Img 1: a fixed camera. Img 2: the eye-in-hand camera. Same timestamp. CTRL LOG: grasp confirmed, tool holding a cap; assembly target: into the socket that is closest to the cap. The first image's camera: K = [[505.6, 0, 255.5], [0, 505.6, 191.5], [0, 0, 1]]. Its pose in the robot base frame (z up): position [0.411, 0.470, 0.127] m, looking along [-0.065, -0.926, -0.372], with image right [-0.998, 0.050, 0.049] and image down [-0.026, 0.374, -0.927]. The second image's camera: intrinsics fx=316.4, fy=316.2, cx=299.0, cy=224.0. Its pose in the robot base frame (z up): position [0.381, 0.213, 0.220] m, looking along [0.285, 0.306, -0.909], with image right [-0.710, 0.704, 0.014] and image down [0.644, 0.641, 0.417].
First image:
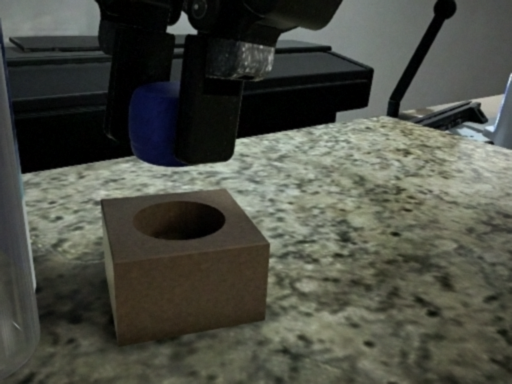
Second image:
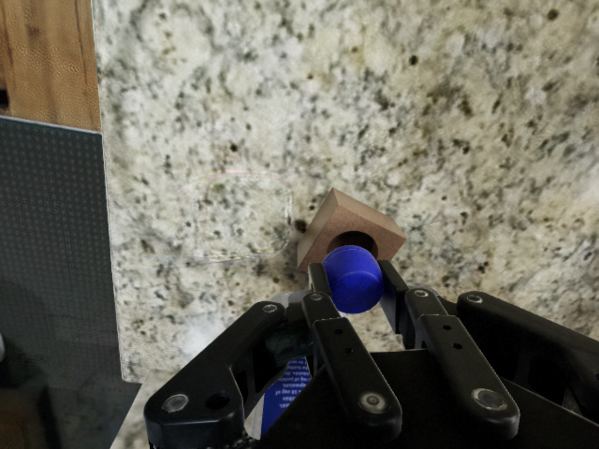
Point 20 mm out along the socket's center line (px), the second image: (357, 272)
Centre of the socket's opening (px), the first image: (179, 219)
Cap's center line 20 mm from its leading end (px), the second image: (354, 290)
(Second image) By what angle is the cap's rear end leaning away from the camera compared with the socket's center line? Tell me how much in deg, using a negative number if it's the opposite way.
1
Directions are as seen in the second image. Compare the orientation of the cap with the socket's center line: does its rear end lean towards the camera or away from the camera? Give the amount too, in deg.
Away, 1 deg
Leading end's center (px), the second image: (347, 267)
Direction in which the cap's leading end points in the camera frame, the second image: [-0.02, -0.43, 0.90]
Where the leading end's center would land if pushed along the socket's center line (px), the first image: (177, 210)
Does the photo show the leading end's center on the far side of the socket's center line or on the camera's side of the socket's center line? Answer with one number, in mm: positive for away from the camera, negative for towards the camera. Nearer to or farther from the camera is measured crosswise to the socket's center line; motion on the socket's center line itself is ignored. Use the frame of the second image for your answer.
-5.9
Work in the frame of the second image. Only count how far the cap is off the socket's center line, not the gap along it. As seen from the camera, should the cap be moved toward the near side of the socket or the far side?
far
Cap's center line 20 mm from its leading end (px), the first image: (175, 96)
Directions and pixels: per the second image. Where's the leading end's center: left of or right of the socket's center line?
Left
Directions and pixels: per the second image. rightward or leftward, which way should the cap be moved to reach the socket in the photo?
rightward
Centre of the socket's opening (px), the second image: (351, 254)
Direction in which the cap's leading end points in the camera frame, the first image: [-0.04, 0.92, 0.39]
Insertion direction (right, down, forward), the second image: [-0.01, -0.42, 0.91]
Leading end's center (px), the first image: (176, 153)
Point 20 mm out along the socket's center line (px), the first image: (179, 165)
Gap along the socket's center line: 21.6 mm
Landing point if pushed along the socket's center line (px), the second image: (342, 248)
